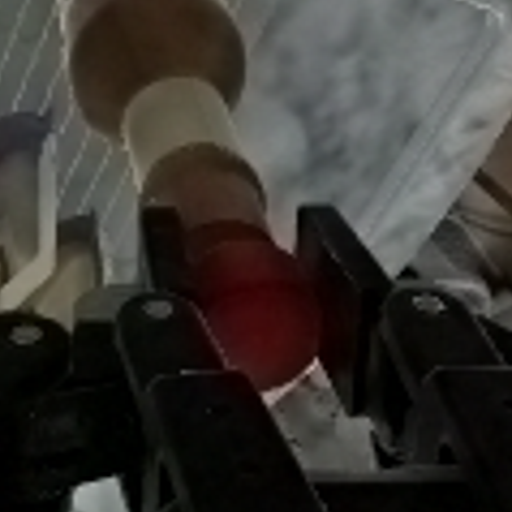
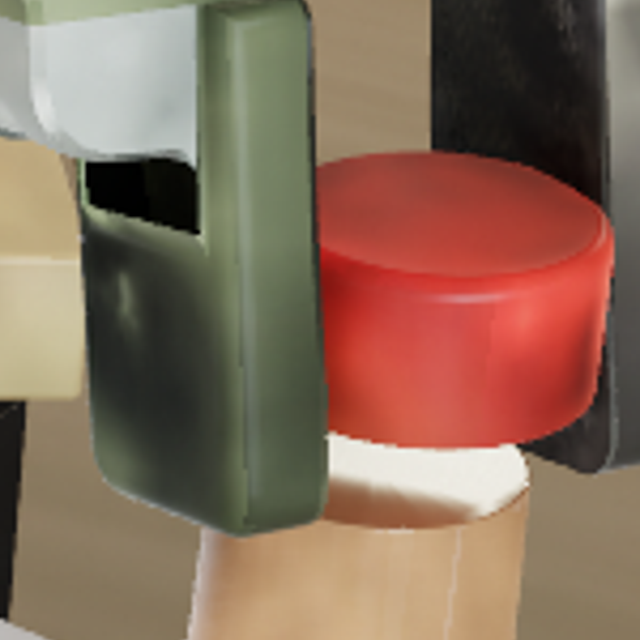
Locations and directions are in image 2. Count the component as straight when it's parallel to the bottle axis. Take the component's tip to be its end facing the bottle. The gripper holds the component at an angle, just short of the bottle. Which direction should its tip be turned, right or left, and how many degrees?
Left, 3 degrees

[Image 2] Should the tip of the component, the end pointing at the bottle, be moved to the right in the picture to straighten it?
No

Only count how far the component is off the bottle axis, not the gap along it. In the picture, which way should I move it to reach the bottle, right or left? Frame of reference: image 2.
left
